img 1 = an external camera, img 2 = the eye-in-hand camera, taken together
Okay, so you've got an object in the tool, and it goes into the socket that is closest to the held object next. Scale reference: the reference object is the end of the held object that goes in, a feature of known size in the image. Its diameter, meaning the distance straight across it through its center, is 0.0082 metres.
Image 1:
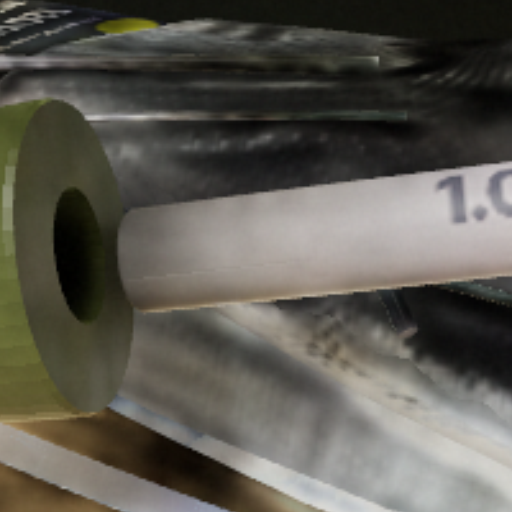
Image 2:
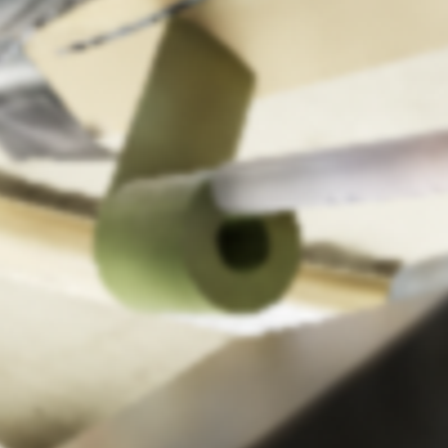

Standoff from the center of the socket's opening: 1.0 mm
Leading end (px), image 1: x=133, y=261
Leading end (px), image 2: x=232, y=188
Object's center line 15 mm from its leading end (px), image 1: x=322, y=240
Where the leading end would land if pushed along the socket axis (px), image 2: x=228, y=188

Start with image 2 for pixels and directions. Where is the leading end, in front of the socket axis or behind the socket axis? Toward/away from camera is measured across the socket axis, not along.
In front
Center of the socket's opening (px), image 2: x=243, y=242

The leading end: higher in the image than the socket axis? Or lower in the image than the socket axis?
Higher

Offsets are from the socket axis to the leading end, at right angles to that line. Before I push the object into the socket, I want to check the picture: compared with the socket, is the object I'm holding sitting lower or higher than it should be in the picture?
higher
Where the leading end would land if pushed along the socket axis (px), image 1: x=121, y=262
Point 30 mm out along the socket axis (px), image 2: x=374, y=232

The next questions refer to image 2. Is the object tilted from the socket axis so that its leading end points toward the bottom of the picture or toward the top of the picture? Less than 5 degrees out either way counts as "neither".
neither
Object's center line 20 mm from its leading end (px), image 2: x=317, y=178

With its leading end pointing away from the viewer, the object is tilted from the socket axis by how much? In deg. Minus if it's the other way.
-1
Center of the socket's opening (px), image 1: x=80, y=255

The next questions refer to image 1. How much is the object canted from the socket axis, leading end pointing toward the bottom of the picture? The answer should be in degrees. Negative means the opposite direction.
-1

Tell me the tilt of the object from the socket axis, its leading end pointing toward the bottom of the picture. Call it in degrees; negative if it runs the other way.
-1
